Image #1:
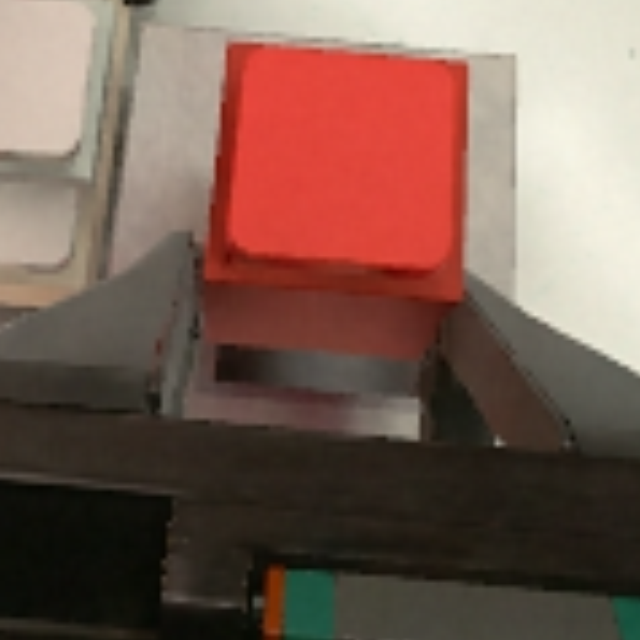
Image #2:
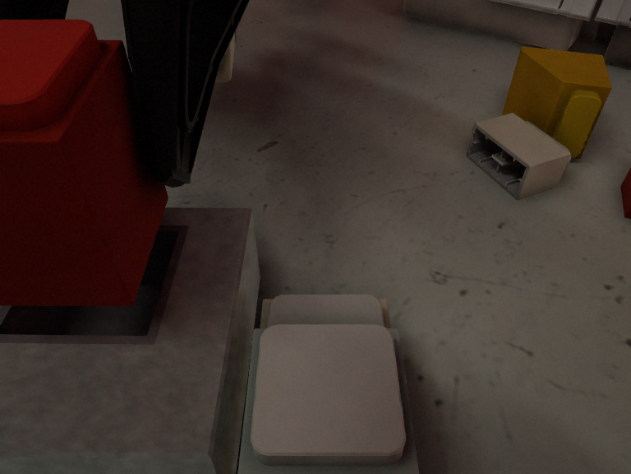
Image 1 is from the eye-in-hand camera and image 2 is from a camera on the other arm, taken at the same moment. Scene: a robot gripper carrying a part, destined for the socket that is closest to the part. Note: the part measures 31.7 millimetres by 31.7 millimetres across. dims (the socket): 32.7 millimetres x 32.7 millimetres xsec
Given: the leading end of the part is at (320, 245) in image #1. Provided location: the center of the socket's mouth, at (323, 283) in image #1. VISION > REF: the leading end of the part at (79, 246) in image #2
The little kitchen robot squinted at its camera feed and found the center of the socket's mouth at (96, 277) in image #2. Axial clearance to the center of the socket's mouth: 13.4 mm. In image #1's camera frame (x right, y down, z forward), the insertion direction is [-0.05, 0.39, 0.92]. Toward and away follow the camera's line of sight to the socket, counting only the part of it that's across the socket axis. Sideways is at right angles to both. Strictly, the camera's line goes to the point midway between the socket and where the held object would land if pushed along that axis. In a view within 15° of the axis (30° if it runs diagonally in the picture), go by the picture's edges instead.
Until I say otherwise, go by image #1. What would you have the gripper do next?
Swing the part's upper end 2 deg toward the bottom of the picture, pivoting on its lower end. Shift the part 1.4 mm to the right and 3.1 mm toward the bottom of the picture. Then push it straight in.
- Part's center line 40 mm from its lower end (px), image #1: (342, 161)
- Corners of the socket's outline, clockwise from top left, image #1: (230, 175), (430, 192), (421, 398), (210, 380)
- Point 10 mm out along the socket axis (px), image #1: (327, 270)
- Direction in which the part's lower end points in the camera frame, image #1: [-0.06, 0.42, 0.91]
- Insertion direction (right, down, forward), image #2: [0.00, 0.72, 0.69]
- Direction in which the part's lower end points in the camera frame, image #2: [0.01, 0.70, 0.72]
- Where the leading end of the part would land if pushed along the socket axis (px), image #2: (98, 287)
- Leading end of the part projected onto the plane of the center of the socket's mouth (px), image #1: (315, 264)
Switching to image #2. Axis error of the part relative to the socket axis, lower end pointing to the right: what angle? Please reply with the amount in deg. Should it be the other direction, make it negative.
1
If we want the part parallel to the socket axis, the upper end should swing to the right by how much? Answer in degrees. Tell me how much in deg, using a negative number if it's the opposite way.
1
